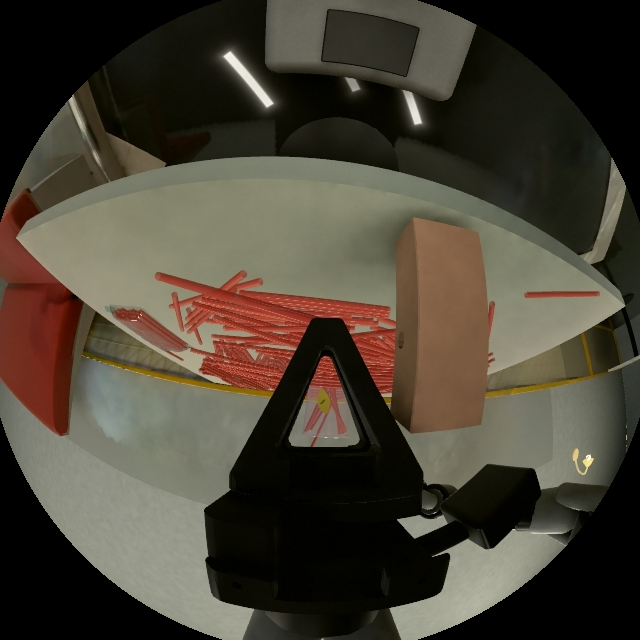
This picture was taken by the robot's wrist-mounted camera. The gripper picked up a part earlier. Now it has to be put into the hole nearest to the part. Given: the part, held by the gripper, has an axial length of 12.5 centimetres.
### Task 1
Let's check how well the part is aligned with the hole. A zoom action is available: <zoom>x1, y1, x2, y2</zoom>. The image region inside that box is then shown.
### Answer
<zoom>250, 270, 410, 430</zoom>
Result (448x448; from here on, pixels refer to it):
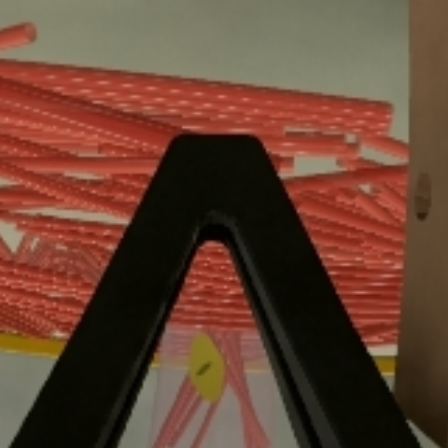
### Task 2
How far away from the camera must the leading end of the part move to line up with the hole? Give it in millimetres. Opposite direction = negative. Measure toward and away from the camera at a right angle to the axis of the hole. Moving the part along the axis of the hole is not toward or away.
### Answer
-1.6
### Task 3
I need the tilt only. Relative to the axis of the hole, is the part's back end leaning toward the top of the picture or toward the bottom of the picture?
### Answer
Up
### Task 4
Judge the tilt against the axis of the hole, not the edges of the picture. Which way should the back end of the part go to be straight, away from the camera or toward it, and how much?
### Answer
Toward the camera, 5 degrees.
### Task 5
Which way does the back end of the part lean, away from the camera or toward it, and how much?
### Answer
Away from the camera, 5 degrees.
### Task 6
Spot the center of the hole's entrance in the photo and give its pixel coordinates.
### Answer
(422, 196)
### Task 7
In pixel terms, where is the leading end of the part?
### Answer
(278, 171)
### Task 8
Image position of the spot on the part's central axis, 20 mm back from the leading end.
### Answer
(165, 139)
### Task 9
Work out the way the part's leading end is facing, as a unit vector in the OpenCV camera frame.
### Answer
[0.96, 0.27, -0.11]
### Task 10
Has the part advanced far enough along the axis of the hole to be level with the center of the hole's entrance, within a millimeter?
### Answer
No
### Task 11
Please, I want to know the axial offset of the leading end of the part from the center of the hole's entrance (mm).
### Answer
25.5
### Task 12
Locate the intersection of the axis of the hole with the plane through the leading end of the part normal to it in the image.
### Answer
(278, 188)
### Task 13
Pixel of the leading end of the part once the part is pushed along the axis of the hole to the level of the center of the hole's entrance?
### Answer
(420, 179)
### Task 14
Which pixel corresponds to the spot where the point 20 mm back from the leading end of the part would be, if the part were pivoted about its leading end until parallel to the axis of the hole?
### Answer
(160, 164)
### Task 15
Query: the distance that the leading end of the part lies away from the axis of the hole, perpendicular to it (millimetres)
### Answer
3.2
